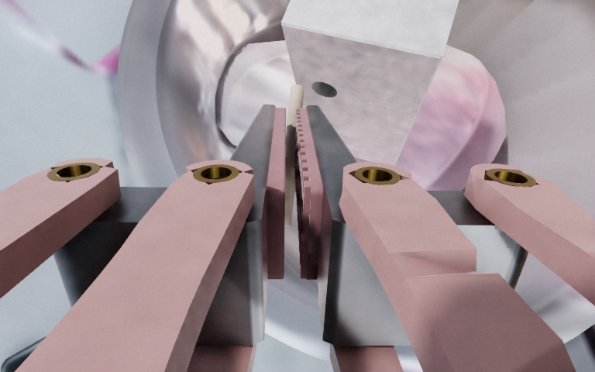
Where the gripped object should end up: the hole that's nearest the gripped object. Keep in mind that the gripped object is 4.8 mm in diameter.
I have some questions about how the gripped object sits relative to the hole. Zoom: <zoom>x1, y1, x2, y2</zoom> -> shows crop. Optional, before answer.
<zoom>160, 10, 350, 200</zoom>
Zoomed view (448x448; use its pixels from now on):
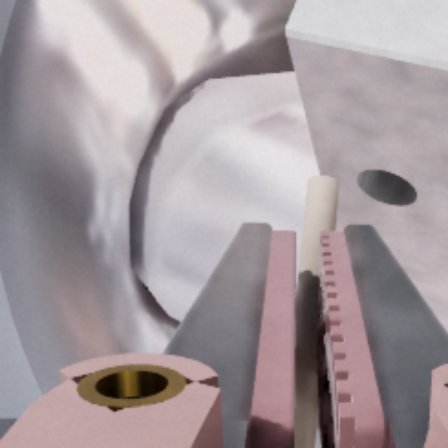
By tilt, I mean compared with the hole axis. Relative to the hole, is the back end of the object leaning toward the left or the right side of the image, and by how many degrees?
Toward the right side, 14 degrees
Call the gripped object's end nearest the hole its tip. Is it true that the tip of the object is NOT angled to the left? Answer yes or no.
no
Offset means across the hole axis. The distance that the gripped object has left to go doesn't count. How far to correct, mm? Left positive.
-9.3 mm
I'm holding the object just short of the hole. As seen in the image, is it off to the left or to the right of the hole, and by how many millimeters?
To the left, 9.3 mm
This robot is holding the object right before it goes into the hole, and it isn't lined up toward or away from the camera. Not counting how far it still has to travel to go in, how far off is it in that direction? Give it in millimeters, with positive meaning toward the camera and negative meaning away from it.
+8.5 mm
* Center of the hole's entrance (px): (386, 188)
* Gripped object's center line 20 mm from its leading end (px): (310, 312)
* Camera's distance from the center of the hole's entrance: 13.7 cm
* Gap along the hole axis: 7.5 mm
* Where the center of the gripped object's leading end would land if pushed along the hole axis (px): (340, 140)
